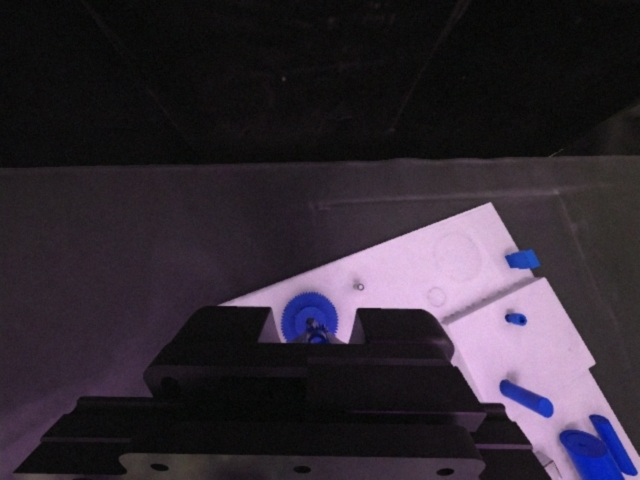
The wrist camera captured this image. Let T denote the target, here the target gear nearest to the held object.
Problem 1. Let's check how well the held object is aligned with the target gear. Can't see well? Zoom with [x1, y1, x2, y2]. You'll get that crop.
[260, 300, 360, 400]
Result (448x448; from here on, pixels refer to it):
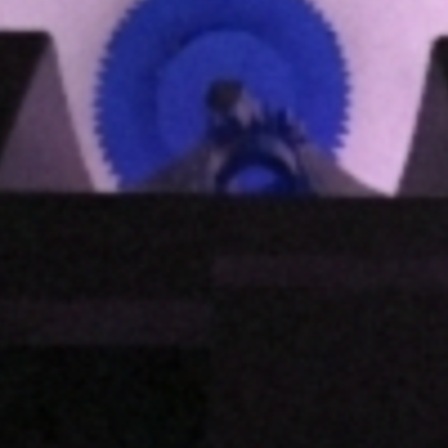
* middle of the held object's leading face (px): (254, 158)
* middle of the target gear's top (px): (226, 104)
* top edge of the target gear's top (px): (227, 27)
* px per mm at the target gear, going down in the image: 4.7
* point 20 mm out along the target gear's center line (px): (232, 121)
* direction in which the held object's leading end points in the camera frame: [-0.02, 0.14, 0.99]
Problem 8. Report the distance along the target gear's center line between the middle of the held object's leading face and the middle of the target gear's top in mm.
Can't tell exactly from nearly end-on: roughly 25 to 48 mm. A look from the side would settle it.
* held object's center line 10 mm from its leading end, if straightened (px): (259, 171)
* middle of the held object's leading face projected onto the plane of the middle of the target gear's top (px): (241, 122)
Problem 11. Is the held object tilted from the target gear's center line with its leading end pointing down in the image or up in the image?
up
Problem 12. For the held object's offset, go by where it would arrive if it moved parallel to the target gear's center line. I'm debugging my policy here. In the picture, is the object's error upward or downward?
Downward
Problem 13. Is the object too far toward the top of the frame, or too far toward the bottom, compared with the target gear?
Too far toward the bottom
